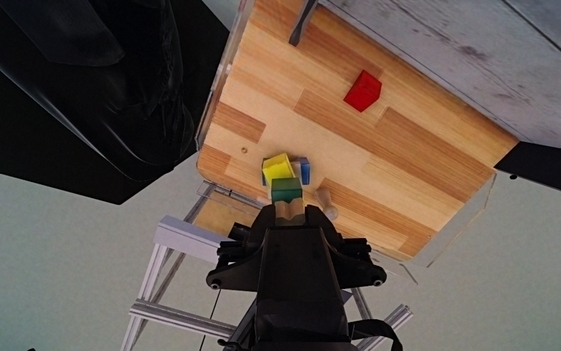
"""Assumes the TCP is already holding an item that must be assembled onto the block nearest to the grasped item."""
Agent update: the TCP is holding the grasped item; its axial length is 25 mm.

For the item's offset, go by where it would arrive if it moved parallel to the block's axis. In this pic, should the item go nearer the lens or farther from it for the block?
Nearer

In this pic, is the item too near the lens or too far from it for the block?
Too far

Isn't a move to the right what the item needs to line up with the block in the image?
No

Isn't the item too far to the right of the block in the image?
Yes

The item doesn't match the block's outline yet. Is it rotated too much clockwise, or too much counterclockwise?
It's rotated too much counterclockwise.

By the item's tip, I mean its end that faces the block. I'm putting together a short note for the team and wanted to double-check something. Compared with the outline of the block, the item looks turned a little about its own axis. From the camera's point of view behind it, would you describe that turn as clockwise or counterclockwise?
Counterclockwise

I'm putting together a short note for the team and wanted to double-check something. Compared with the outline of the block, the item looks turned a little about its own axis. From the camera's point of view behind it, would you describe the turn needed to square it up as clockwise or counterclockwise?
Clockwise

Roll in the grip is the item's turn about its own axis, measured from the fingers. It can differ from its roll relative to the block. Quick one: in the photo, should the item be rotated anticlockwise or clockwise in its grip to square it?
It should be rotated clockwise in its grip.

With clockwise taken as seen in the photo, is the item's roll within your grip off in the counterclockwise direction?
Yes

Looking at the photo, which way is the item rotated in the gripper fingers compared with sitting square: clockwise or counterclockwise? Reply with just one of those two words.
counterclockwise
